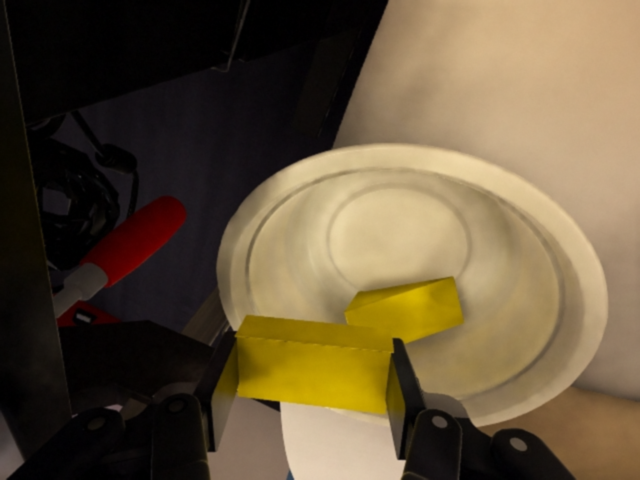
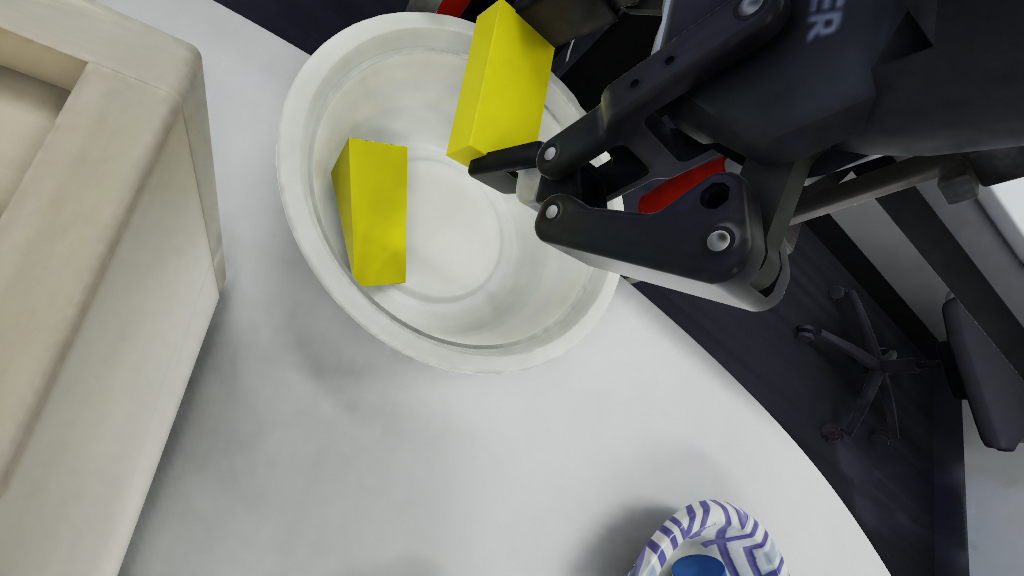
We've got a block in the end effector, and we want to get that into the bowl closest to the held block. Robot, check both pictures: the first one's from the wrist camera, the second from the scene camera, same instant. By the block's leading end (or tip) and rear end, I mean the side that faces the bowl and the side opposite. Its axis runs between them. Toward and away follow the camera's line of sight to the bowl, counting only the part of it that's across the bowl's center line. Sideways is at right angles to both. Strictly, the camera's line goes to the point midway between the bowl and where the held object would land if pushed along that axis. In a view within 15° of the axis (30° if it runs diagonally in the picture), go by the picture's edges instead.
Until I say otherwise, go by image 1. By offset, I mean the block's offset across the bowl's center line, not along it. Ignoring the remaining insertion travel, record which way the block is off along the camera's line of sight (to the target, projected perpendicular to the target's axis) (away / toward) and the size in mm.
Away, 11.5 mm
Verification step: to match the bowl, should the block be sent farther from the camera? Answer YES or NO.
NO
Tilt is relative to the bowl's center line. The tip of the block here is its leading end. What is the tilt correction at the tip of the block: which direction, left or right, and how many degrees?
Right, 6°
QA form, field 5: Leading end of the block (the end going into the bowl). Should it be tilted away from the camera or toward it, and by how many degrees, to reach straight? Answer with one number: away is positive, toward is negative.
-14°
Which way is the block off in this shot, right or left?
It's off to the left.
